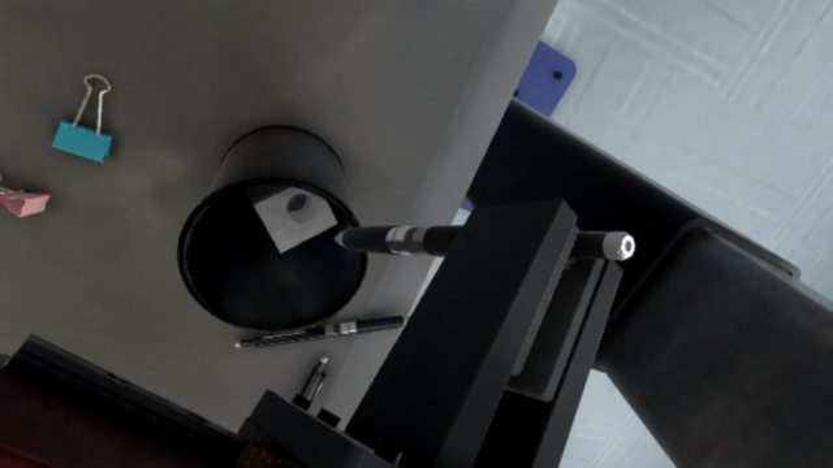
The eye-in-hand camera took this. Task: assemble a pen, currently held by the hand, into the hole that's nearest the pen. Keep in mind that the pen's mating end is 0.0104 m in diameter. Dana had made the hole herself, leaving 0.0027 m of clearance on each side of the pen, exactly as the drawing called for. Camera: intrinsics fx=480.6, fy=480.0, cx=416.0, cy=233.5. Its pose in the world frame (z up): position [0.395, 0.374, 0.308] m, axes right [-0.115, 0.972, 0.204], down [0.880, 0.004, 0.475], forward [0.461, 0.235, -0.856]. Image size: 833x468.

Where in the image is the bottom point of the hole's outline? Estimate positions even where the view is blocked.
[302, 223]
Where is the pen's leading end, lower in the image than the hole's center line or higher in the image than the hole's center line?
Lower
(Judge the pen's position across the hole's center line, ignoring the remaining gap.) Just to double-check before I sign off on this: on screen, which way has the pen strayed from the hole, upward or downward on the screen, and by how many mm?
Downward, 6 mm
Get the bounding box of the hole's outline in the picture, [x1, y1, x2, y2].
[286, 193, 317, 223]
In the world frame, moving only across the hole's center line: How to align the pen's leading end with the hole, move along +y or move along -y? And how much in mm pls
8 mm -y
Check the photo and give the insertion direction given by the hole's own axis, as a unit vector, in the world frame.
[0.22, -0.19, -0.96]
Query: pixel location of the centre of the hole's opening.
[301, 208]
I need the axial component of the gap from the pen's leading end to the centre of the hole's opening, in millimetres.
41
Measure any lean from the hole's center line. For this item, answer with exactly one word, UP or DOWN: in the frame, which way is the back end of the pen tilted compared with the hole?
UP
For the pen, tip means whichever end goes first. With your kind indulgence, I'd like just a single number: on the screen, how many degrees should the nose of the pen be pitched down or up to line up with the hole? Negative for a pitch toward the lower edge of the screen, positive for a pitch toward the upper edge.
+13°
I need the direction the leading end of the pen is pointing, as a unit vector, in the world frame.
[0.44, -0.35, -0.82]
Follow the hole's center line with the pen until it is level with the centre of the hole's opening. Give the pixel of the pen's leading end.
[317, 218]
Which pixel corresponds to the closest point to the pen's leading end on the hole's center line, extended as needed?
[319, 228]
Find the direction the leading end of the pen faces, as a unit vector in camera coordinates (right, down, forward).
[-0.56, 0.00, 0.83]
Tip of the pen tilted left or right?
Left
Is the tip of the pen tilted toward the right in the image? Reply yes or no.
no
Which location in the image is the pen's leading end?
[337, 238]
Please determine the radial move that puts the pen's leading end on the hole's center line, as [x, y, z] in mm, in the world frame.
[-5.6, -7.9, 0.2]
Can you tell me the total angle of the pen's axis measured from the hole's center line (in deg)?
17
